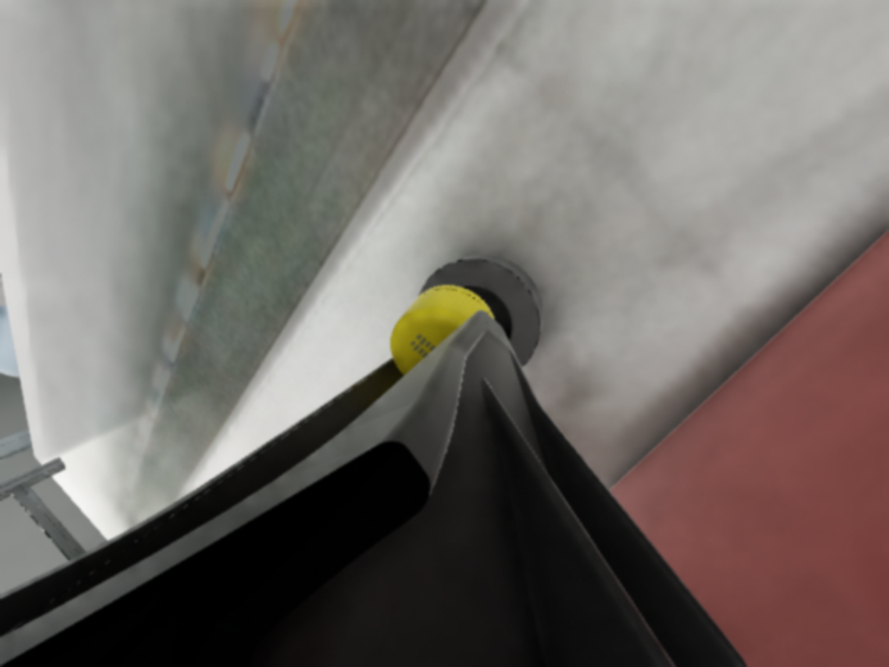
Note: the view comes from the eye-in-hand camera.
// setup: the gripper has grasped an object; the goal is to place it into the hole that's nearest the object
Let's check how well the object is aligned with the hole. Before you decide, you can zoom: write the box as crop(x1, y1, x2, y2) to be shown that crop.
crop(400, 220, 610, 430)
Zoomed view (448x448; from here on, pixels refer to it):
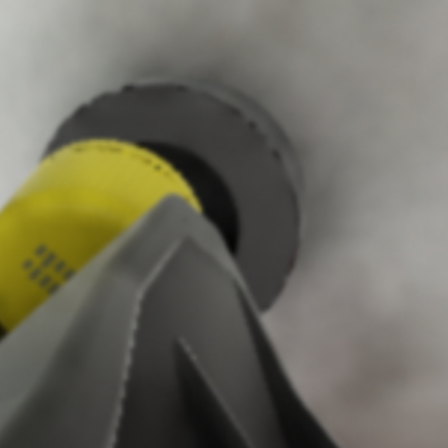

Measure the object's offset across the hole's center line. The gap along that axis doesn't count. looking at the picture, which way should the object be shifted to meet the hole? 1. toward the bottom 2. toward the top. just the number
1

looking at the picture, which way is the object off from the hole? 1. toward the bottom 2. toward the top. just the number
2

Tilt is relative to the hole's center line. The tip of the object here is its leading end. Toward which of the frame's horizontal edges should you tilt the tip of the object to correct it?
Toward the bottom edge

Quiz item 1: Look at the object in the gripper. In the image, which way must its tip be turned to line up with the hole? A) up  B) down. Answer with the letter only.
B

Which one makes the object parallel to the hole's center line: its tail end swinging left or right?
left

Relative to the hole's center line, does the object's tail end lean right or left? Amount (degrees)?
right, 6 deg
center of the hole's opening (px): (154, 225)
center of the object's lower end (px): (109, 229)
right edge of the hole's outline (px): (238, 236)
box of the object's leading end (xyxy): [21, 139, 205, 306]
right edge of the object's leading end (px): (205, 236)
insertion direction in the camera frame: [0.37, -0.33, 0.87]
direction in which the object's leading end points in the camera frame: [0.27, -0.49, 0.83]
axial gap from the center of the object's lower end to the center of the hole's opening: 24.5 mm
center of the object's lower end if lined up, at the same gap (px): (112, 268)
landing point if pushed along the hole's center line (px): (152, 192)
